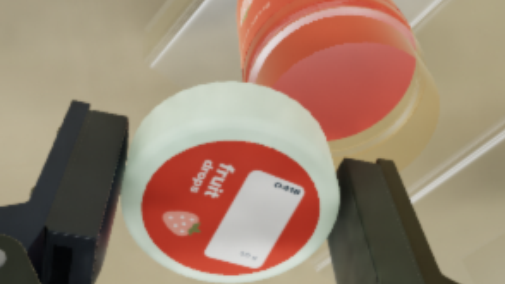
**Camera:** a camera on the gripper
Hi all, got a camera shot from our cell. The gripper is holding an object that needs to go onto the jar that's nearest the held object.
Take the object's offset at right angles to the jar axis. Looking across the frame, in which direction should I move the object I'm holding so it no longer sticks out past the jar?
To the right.

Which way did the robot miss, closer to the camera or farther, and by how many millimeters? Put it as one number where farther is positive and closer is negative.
+5.5 mm
